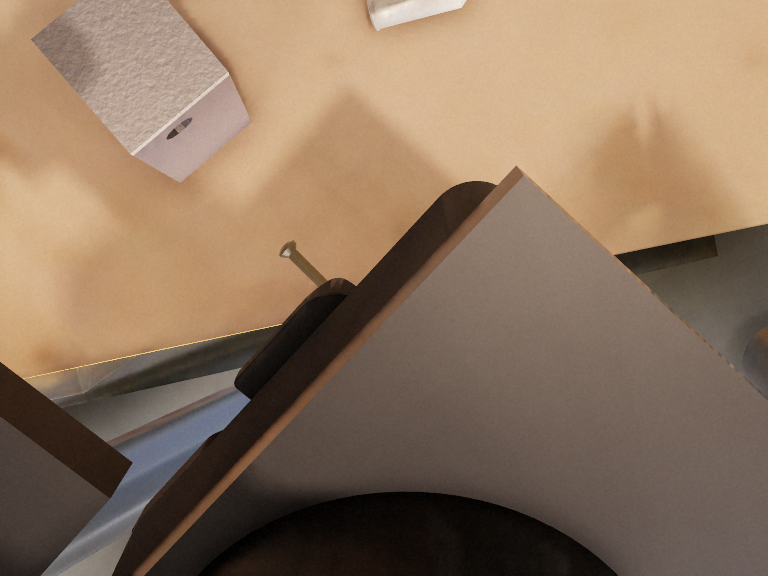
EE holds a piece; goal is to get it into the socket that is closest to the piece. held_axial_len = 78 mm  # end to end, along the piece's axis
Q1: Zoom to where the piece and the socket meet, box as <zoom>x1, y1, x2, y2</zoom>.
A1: <zoom>120, 110, 350, 340</zoom>
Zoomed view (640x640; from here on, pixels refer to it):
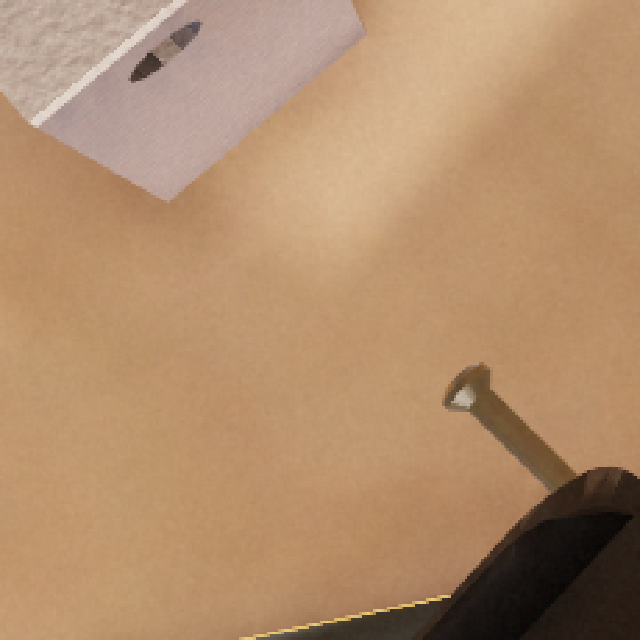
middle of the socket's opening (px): (165, 51)
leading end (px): (459, 379)
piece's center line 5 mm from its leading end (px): (503, 423)
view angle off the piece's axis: 78 degrees
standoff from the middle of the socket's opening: 33.6 mm
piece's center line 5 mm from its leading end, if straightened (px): (500, 427)
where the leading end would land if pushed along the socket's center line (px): (176, 50)
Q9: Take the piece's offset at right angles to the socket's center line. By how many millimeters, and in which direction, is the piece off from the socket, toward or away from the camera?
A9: 2.2 mm away from the camera
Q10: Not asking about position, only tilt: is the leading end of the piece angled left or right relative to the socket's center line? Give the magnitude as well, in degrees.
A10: left, 4 degrees
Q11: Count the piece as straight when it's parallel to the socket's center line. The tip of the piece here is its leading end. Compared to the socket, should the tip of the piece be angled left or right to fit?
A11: Right.
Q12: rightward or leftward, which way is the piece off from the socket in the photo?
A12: rightward
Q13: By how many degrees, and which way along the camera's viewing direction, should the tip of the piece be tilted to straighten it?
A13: 10° toward the camera
